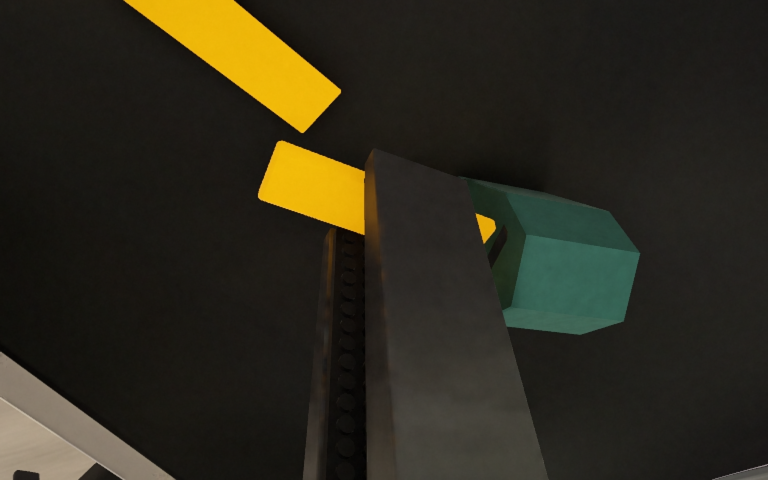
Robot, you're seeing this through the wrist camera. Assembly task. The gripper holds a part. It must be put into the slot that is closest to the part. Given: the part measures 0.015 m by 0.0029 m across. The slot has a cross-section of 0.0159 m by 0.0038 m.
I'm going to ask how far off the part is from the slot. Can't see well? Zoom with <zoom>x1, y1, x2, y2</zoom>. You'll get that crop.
<zoom>250, 50, 580, 380</zoom>
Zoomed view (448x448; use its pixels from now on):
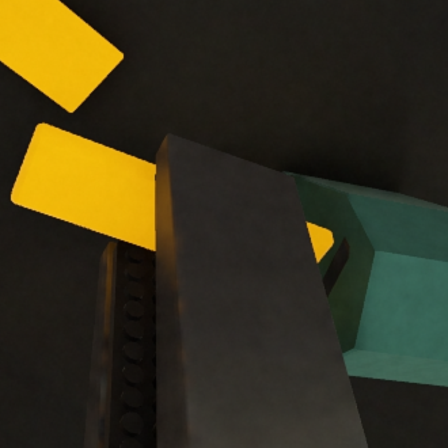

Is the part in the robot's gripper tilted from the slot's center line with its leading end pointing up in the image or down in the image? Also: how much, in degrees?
down, 10°

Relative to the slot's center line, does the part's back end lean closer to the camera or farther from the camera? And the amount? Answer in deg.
closer, 1°

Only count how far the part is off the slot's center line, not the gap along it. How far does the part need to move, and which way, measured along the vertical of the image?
2.2 mm toward the bottom

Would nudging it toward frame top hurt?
Yes

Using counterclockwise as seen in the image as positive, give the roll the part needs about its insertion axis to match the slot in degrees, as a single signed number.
7

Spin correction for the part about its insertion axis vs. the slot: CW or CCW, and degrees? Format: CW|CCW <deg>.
CCW 7
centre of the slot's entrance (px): (327, 283)
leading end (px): (311, 267)
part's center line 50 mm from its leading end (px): (29, 166)
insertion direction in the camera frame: [0.95, 0.14, 0.26]
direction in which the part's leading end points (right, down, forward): [0.91, 0.31, 0.28]
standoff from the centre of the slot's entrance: 3.5 mm
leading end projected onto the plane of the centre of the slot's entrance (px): (330, 270)
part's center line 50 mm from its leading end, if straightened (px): (15, 222)
